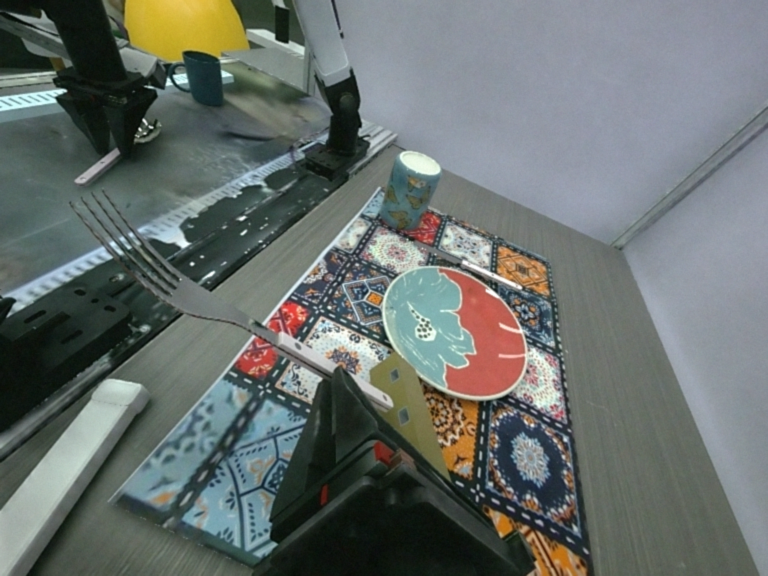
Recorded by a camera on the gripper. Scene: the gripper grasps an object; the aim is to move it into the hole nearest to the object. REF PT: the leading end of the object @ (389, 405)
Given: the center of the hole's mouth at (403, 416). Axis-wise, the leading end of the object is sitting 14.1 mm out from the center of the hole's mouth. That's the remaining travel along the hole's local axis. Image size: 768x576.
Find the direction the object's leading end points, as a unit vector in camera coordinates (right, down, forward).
[0.59, 0.57, 0.57]
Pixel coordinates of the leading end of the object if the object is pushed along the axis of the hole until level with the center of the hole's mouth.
(399, 413)
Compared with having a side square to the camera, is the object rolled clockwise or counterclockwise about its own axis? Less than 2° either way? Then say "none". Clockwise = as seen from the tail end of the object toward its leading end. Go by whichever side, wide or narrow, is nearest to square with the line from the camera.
Clockwise
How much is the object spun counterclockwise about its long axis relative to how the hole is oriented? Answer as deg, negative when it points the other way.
3
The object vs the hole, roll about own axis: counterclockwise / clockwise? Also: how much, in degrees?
3° counterclockwise
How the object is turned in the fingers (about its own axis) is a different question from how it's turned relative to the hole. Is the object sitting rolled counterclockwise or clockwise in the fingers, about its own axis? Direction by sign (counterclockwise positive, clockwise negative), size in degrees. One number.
-4
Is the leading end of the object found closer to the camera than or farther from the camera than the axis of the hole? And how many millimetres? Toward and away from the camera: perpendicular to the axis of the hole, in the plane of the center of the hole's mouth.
5.7 mm farther
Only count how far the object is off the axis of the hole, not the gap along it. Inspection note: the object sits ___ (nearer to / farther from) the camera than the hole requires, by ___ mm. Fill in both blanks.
Farther from, 5.7 mm
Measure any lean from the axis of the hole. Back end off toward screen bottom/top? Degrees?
Toward screen bottom, 5°
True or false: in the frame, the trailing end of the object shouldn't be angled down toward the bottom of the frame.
True
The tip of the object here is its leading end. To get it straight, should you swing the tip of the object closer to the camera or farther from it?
closer
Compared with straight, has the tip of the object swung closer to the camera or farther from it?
farther
